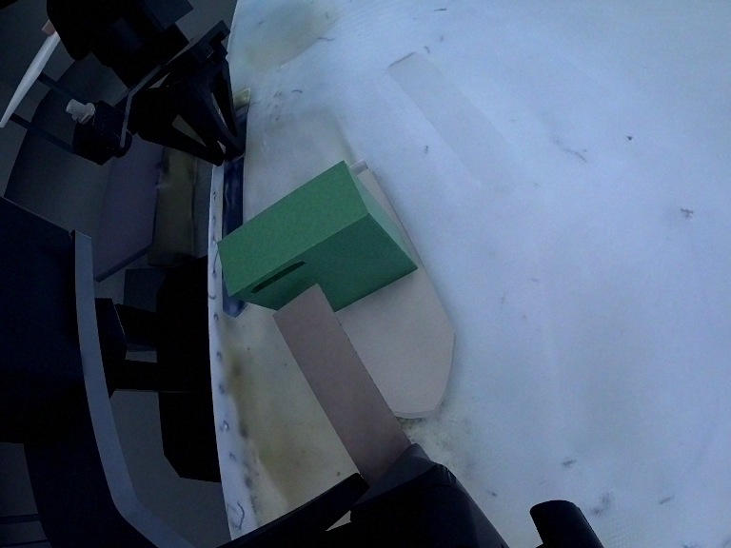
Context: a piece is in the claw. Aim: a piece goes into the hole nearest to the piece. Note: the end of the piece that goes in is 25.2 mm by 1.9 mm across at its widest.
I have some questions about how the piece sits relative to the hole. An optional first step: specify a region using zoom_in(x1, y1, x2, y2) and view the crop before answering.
zoom_in(190, 180, 490, 480)
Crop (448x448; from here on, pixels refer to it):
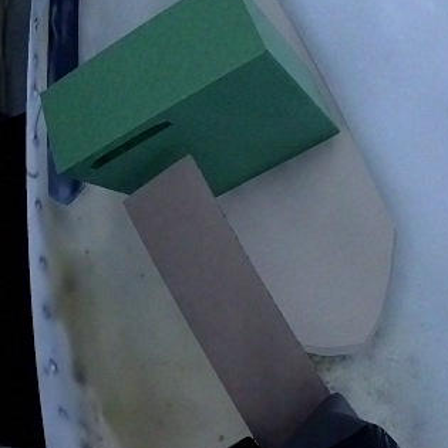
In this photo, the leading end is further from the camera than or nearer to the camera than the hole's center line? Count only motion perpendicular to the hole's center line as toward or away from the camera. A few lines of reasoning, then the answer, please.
Leading end at (155, 178), hole at (128, 145)
Gap along the axis ≈ 9.8 mm
Pushed straight in, it lands at (145, 149)
Its miss has a component of 8.5 px further from the camera
Scale that way ≈ 1.54 px/mm
Offset = 8.5 / 1.54 = 5.5 mm
Answer: further
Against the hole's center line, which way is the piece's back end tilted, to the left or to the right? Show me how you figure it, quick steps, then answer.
Leading end at (155, 178)
50 mm back along its center line: (242, 335)
If it were straight, that would be at (215, 347)
The difference has a component of 30.1 px to the right
At about 3.82 px/mm, that's 30.1 / 3.82 = 7.9 mm
Its back end leans asin(7.9 / 50) = 9° that way, so its leading end points to the left
Answer: right
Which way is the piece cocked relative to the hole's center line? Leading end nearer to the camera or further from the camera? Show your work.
If it were straight, the piece would be seen about 68° from end-on
It's seen about 70° from end-on
Its back end leans 70 - 68 = 2° further from the camera, so its leading end points nearer to the camera
Answer: nearer
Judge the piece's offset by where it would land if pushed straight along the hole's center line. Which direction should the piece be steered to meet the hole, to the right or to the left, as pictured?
It should be steered to the left.
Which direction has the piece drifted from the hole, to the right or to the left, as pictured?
It has drifted to the right.
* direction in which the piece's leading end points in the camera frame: [-0.50, -0.81, 0.30]
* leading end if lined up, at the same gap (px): (137, 176)
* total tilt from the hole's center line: 9°
